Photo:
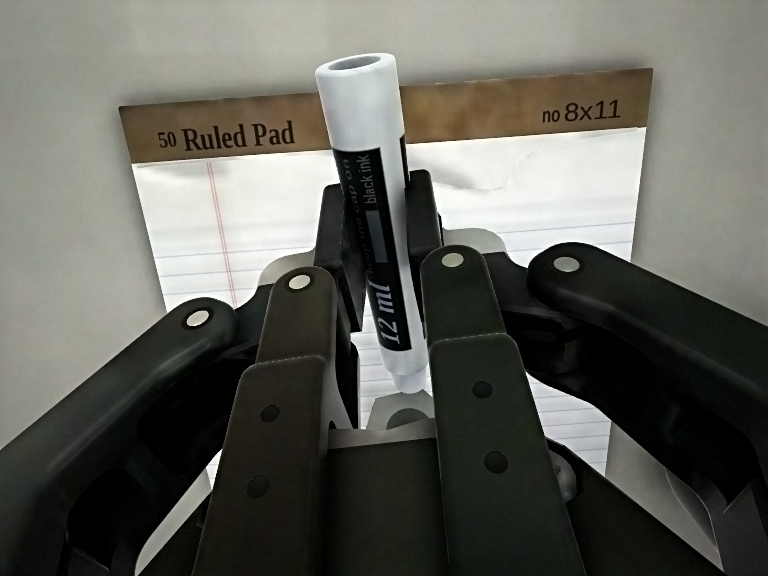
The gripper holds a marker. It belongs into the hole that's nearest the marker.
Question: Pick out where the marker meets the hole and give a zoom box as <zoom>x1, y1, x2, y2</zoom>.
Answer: <zoom>260, 180, 580, 500</zoom>
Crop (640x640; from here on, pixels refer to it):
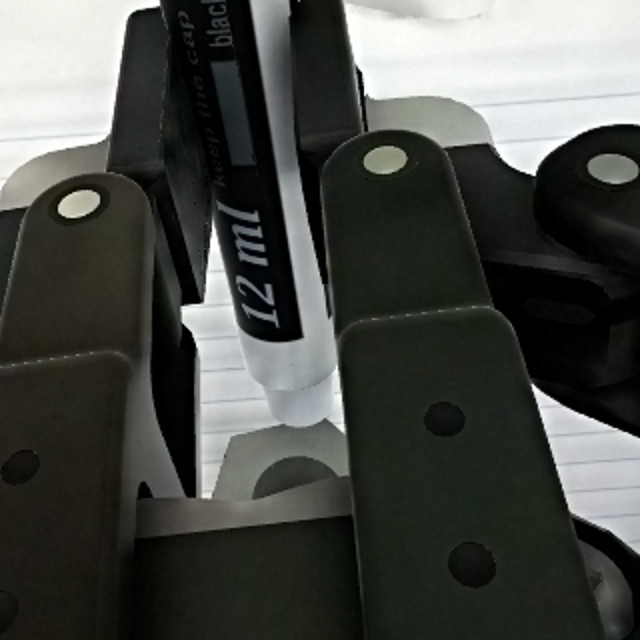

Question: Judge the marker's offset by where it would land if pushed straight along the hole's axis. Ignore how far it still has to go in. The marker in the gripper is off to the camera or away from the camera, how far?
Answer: Away from the camera, 10.0 mm.

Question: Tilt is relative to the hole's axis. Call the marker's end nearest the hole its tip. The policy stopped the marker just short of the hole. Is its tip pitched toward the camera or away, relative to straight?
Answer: Its tip is pitched toward the camera.

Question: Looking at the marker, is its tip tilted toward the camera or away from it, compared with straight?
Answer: toward

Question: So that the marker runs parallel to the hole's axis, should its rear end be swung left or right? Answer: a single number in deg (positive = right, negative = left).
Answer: 8

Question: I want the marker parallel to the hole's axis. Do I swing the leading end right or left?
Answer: Left
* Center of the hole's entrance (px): (299, 500)
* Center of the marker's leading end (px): (300, 400)
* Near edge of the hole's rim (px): (298, 548)
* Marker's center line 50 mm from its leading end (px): (261, 174)
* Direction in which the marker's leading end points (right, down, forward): [0.15, 0.78, 0.61]
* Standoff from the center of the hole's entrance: 20.8 mm
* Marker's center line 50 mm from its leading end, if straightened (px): (305, 219)
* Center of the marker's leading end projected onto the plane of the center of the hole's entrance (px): (299, 451)
